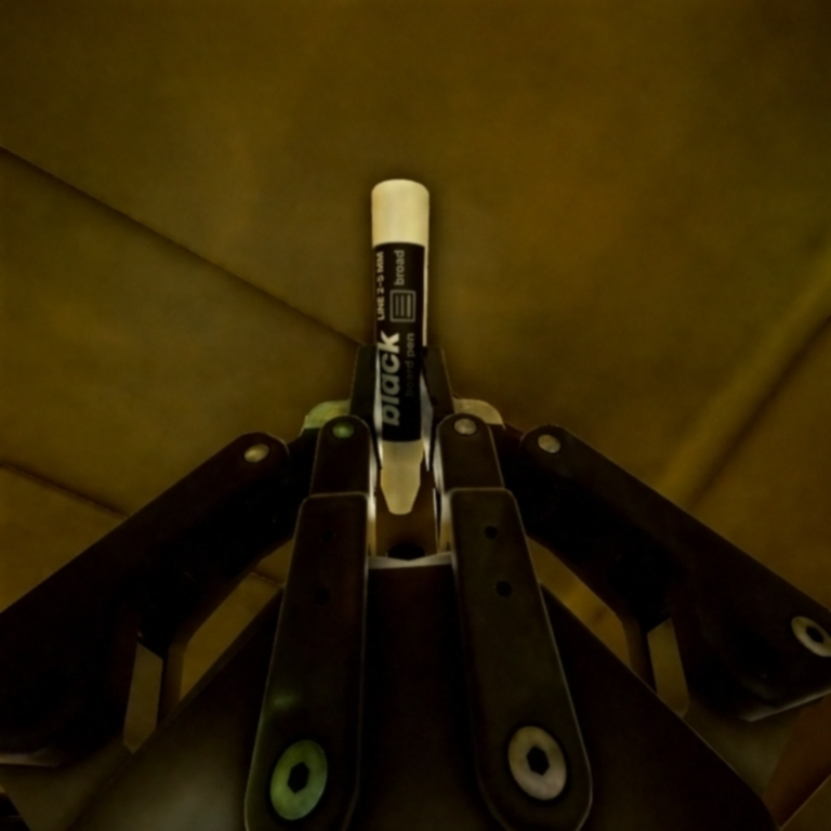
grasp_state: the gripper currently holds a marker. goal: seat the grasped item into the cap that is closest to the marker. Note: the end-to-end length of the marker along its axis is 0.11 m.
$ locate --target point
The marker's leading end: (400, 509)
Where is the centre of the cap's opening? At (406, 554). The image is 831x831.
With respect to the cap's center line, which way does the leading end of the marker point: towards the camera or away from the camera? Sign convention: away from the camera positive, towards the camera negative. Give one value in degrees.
0
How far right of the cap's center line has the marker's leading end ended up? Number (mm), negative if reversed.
-2
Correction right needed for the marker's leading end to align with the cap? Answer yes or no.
yes
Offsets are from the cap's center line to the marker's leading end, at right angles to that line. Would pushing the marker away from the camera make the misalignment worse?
Yes
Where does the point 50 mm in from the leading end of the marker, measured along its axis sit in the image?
(400, 377)
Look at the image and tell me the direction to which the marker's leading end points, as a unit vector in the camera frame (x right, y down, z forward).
[-0.01, 0.98, 0.18]
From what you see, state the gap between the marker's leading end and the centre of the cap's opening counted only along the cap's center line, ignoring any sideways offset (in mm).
17 mm
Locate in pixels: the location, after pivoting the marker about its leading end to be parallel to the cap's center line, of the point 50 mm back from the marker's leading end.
(400, 377)
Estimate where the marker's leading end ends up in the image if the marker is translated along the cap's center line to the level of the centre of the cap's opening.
(400, 551)
